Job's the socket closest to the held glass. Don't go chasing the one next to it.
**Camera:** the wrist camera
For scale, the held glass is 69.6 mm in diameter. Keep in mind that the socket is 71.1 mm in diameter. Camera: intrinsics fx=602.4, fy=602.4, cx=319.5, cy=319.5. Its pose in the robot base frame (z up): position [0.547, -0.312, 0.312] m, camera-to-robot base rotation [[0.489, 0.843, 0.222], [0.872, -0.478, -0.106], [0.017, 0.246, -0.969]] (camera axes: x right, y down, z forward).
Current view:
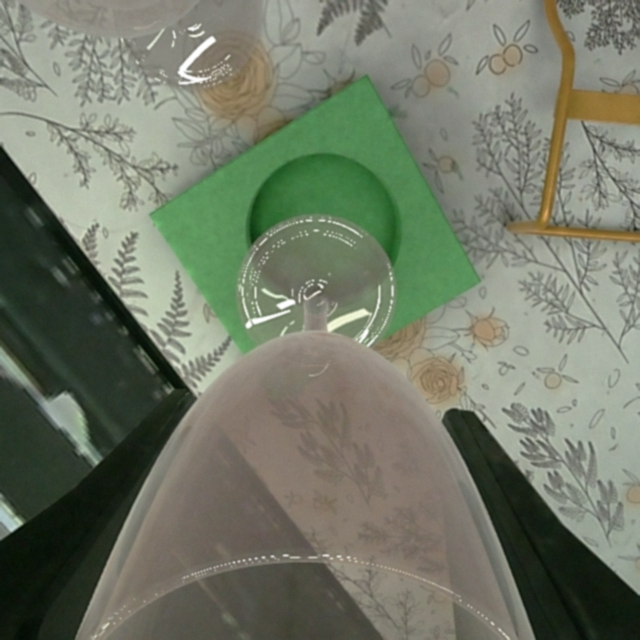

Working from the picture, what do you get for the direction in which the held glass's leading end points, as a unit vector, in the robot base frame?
[-0.01, 0.03, -1.00]
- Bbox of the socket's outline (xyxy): [245, 152, 402, 309]
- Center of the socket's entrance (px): x=323, y=233
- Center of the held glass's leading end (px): x=316, y=294

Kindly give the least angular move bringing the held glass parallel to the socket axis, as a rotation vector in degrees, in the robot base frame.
[-2, -1, 0]
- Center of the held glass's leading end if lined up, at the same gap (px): x=324, y=237

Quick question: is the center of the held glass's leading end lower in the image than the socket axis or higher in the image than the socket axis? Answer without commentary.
Lower
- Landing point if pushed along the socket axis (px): x=316, y=287

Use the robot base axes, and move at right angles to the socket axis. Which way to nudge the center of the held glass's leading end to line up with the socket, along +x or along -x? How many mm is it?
-x, 20 mm
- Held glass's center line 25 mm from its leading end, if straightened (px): x=317, y=307

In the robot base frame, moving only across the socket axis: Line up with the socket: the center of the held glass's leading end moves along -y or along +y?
+y
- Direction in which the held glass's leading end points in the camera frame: [0.00, -0.27, 0.96]

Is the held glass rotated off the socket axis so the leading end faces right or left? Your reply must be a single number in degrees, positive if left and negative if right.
-1.0
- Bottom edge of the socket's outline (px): x=323, y=309

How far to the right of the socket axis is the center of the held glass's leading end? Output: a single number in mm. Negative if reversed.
-4

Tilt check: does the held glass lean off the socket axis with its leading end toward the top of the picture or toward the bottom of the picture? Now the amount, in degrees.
Up, 1.4 degrees
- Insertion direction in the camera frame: [-0.02, -0.25, 0.97]
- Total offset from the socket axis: 25 mm
